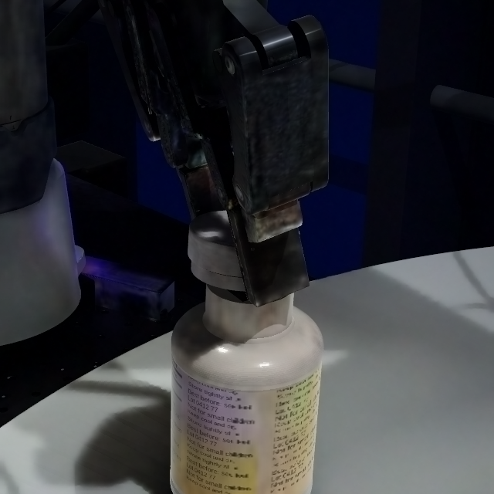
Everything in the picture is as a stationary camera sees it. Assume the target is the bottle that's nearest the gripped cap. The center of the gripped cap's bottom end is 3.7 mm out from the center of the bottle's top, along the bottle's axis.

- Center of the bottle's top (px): [250, 282]
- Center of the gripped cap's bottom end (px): [241, 270]
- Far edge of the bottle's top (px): [251, 261]
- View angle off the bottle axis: 62 degrees
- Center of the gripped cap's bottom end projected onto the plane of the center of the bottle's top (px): [240, 279]
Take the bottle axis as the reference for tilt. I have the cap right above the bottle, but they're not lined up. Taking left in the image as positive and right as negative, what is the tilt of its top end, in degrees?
-2°
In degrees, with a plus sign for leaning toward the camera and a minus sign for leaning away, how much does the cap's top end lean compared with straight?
-5°
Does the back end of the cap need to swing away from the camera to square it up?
No
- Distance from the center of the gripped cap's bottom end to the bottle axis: 3.8 mm
